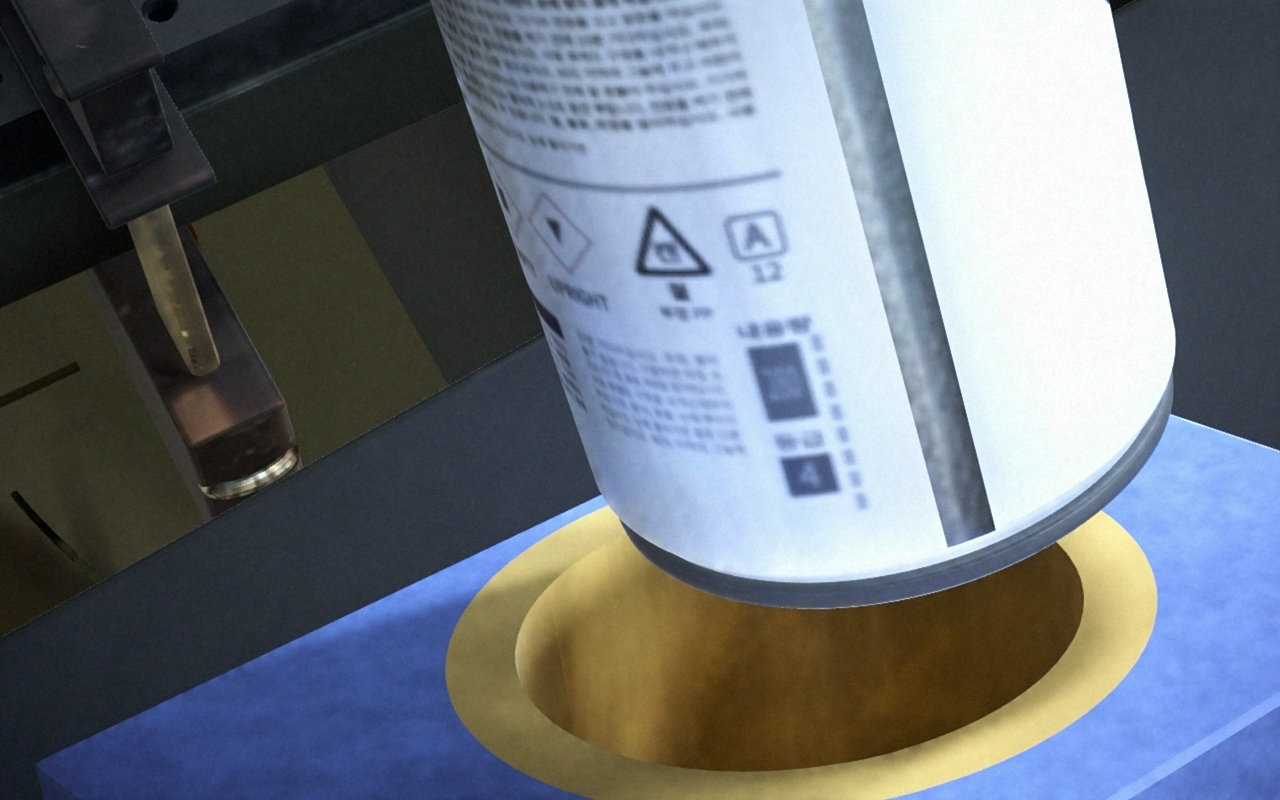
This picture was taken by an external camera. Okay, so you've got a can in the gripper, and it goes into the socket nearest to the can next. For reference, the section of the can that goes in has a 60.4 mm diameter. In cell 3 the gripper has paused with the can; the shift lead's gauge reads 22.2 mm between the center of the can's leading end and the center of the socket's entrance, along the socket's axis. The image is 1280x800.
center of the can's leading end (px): (889, 431)
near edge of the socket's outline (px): (810, 768)
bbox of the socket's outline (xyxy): [517, 484, 1083, 770]

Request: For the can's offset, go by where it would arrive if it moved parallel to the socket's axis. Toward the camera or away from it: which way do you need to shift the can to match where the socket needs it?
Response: Away

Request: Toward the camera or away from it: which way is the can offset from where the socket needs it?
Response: Toward
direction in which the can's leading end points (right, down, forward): [0.26, 0.81, 0.52]

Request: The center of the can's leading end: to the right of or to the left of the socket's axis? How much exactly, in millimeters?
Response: 12 mm right

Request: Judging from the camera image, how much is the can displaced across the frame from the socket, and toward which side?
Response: 12 mm toward the right
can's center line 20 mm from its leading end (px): (845, 267)
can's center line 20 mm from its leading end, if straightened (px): (868, 251)
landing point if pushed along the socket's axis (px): (911, 619)
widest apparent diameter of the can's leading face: 570 px
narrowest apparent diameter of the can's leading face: 315 px

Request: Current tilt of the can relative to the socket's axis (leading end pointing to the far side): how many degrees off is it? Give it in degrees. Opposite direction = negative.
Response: 7.9

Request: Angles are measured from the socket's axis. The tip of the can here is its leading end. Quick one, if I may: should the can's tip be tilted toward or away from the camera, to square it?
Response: Toward
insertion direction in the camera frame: [0.14, 0.90, 0.41]
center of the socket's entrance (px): (796, 615)
